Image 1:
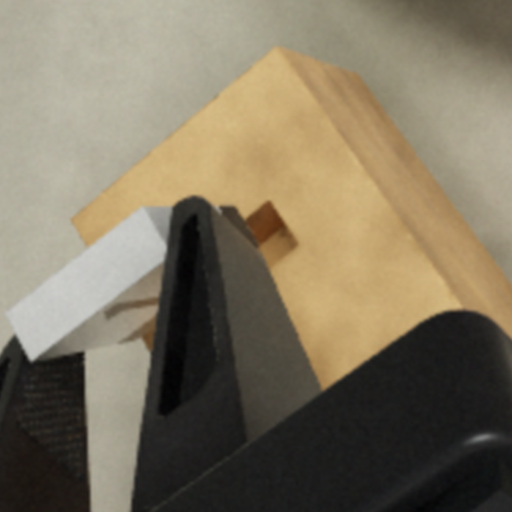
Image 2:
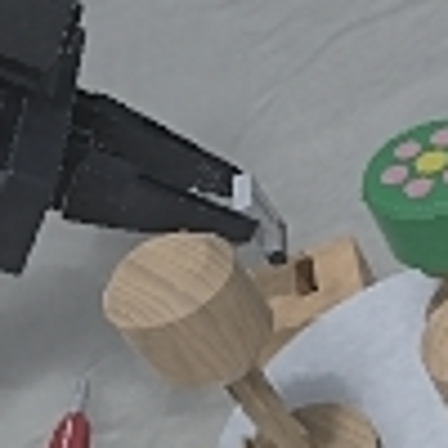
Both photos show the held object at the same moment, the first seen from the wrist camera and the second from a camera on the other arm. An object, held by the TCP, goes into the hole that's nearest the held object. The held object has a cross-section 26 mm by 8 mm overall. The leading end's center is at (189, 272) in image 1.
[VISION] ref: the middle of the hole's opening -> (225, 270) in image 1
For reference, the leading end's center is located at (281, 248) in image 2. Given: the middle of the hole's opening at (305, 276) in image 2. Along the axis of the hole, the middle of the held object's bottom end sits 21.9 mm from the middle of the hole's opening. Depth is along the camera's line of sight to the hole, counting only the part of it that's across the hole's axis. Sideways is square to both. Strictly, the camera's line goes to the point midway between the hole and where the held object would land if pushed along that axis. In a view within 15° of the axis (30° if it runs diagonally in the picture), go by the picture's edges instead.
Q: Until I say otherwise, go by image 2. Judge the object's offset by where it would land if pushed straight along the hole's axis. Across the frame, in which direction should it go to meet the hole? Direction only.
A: right
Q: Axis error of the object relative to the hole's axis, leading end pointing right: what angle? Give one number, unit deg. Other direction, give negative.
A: +3
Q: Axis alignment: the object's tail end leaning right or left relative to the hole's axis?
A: Left
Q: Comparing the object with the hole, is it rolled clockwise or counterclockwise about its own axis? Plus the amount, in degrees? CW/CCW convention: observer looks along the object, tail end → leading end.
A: 2 deg clockwise
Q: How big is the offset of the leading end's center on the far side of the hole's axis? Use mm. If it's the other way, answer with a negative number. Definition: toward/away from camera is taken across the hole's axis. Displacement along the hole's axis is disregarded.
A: -2.2
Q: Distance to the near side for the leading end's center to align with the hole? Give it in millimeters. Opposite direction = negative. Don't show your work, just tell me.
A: -2.2
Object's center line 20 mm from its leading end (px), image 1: (133, 278)
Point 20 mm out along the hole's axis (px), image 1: (174, 270)
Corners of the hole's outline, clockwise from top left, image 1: (152, 294), (269, 199), (299, 244), (180, 340)
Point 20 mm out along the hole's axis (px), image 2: (287, 246)
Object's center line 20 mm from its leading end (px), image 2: (259, 216)
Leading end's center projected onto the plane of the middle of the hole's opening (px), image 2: (301, 281)
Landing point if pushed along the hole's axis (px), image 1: (243, 271)
